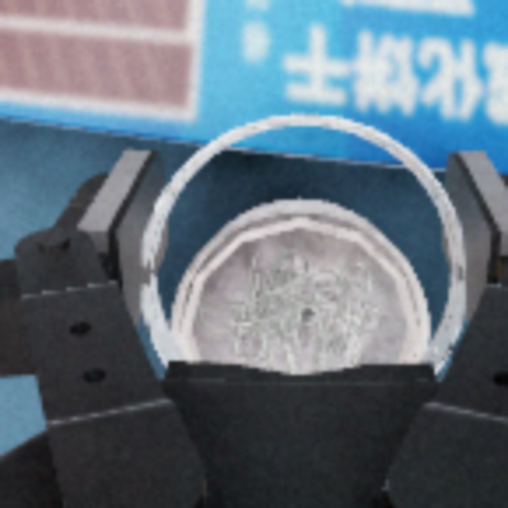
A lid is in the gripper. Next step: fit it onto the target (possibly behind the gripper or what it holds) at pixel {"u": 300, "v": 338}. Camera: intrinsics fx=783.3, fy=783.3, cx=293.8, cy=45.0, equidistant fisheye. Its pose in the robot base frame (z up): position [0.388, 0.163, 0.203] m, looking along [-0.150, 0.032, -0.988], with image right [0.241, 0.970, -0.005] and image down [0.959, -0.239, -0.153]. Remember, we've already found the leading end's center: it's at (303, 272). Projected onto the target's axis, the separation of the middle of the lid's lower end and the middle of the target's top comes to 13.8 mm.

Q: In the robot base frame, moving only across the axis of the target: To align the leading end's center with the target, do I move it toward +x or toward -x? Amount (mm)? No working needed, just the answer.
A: +x, 16 mm

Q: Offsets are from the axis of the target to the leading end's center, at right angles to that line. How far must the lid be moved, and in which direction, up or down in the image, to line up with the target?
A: 16 mm down

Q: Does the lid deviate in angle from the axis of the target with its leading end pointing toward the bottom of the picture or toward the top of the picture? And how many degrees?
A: Down, 2 degrees

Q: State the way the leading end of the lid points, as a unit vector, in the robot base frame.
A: [0.04, 0.00, -1.00]

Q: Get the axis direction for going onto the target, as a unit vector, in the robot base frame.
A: [0.00, 0.00, -1.00]

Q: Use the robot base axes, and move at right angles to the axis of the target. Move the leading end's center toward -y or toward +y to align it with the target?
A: -y

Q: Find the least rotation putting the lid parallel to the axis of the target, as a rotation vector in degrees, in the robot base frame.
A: [0, 2, 0]

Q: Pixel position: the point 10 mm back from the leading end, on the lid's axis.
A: (303, 278)

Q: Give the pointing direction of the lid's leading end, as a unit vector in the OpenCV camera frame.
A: [0.01, 0.19, 0.98]

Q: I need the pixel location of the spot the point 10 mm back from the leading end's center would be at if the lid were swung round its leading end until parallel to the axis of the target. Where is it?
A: (304, 280)

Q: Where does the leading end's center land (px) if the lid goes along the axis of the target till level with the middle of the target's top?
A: (303, 263)
